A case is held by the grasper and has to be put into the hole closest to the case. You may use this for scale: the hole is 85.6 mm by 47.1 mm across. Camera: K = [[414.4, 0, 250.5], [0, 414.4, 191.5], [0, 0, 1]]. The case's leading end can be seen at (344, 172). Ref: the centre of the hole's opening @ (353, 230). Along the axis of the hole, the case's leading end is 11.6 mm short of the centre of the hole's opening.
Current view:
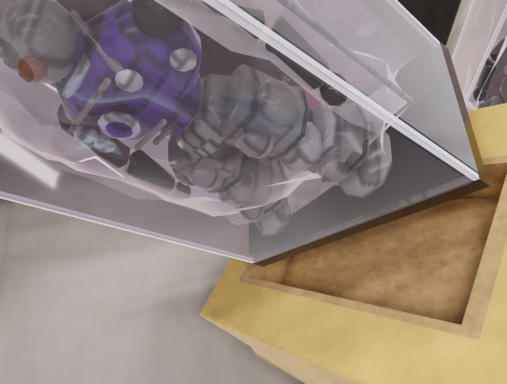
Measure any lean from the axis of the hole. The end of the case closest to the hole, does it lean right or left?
It leans right.
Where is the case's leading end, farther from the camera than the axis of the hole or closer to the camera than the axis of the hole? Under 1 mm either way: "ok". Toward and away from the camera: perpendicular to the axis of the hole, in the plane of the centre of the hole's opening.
Farther
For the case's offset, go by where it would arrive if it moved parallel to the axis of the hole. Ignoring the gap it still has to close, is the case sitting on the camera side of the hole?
No
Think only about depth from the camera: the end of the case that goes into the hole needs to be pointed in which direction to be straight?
Toward the camera
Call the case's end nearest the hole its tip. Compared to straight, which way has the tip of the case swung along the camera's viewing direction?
Away from the camera
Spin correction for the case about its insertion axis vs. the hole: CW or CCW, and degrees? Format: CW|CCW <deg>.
CW 20
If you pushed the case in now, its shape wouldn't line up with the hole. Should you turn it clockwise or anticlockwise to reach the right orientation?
Turn it clockwise.
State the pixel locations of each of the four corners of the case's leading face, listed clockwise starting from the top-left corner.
(261, 164), (448, 49), (490, 186), (263, 266)
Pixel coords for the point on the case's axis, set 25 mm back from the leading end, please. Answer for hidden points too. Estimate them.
(291, 145)
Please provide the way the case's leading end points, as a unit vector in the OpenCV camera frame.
[0.77, 0.29, 0.57]
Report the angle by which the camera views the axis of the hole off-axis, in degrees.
50
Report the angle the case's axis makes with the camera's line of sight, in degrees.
45
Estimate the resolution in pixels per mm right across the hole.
3.0
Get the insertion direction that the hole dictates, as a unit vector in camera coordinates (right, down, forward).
[0.68, 0.59, 0.44]
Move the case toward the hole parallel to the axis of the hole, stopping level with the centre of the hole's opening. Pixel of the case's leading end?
(363, 192)
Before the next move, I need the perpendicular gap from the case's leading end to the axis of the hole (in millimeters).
16.4
